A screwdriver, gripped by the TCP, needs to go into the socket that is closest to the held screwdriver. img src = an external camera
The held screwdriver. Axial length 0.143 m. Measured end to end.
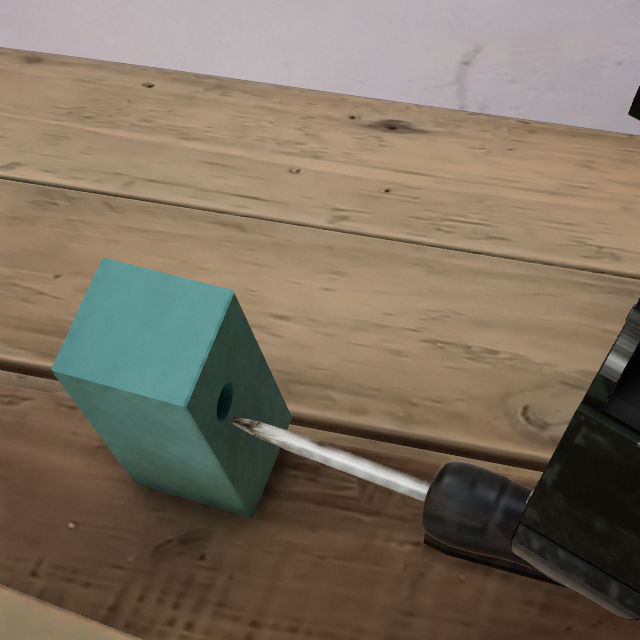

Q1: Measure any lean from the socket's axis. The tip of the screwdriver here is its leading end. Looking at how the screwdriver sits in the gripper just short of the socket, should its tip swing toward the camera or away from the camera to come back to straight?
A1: Its tip should swing 4.0° toward the camera.
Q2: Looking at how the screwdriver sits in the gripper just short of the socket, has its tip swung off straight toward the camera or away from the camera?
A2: Its tip has swung 4.0° away from the camera.
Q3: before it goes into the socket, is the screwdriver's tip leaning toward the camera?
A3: no
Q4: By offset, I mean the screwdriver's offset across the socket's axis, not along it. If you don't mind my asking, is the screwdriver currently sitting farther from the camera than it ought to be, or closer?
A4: farther
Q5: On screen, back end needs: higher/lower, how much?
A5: Higher, 4.6°
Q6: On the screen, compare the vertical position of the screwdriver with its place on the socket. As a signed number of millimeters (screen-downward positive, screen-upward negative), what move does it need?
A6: -3.7 mm
